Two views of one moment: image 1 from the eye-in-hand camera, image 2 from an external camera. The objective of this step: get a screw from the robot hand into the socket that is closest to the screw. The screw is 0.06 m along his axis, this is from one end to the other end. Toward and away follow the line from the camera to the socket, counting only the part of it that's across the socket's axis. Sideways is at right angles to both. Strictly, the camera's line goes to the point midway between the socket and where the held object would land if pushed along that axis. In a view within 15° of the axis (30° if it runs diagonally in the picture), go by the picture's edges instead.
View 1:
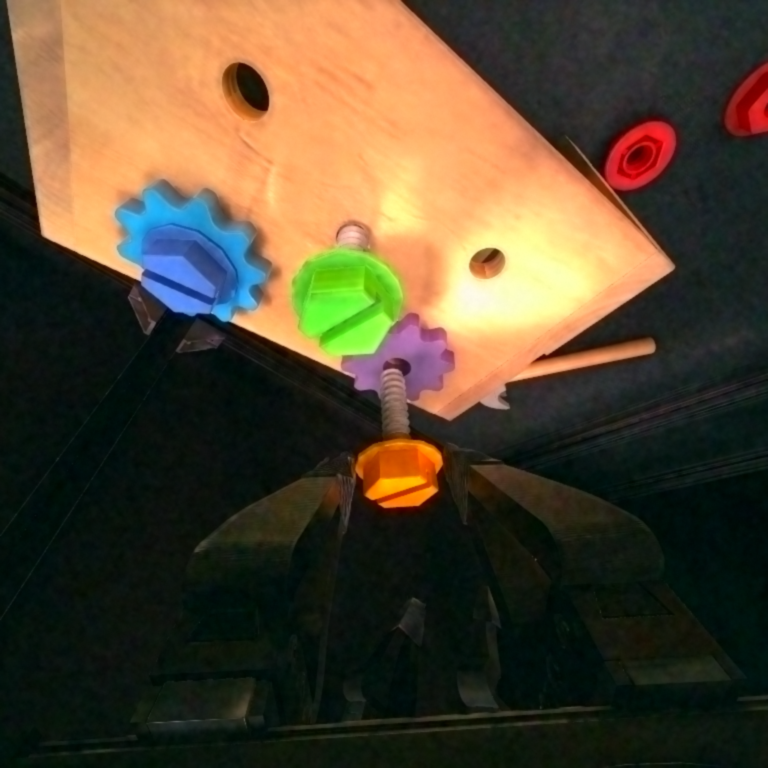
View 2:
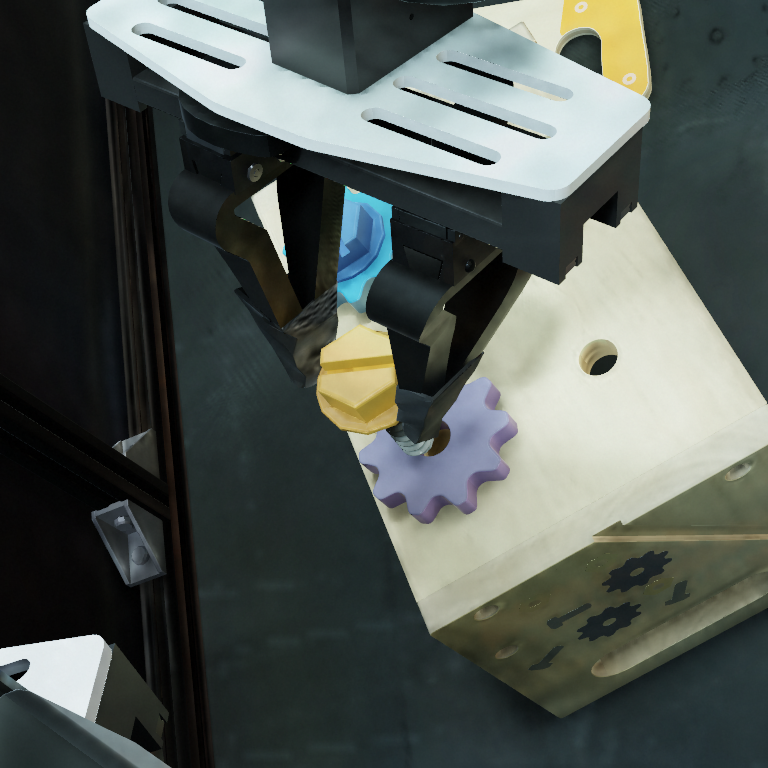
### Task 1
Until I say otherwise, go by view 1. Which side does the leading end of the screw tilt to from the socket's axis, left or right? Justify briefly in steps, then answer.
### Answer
Leading end at [391, 375]
50 mm back along its center line: [398, 469]
If it were straight, that would be at [383, 472]
The difference has a component of 14.2 px right
At about 2.6 px/mm, that's 14.2 / 2.6 = 5.5 mm
Its rear end leans asin(5.5 / 50) = 6° that way, so its leading end points left
Final answer: left
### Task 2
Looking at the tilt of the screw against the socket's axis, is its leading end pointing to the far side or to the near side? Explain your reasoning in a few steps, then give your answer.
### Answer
Leading end at [391, 375]
50 mm back along its center line: [398, 469]
If it were straight, that would be at [383, 472]
The difference has a component of 2.9 px to the near side
At about 1.19 px/mm, that's 2.9 / 1.19 = 2.4 mm
Its rear end leans asin(2.4 / 50) = 3° that way, so its leading end points to the far side
Final answer: far side
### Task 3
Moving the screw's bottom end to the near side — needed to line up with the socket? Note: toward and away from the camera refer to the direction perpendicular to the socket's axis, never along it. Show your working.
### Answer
View 1: leading end at [391, 375], socket at [396, 368]
View 2: leading end at [418, 440], socket at [431, 437]
Let g be the gap along the axis, d the offset away from view 1's camera, and s the offset to the right in view 1
s ≈ -2.5 mm
In view 1 it looks 3.8 mm out along the axis: 0.73 g + 0.68 d + 0.01 s = 3.8
In view 2 it looks 3.9 mm across the axis (down is positive): 0.98 d - 0.22 s = 3.9
Solving: g = 2.1 mm, d = 3.4 mm
Final answer: yes
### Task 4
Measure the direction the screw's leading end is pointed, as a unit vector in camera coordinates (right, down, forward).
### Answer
[-0.04, -0.73, 0.68]
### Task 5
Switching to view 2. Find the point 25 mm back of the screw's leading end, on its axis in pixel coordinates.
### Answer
[394, 410]
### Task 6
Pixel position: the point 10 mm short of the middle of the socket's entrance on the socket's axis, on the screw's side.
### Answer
[419, 425]
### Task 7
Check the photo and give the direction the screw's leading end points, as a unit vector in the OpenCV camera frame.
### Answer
[0.32, 0.42, 0.85]
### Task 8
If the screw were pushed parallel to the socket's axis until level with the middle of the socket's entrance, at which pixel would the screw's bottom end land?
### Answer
[420, 443]
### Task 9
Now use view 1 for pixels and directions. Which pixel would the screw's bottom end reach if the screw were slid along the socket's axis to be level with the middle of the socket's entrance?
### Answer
[391, 372]
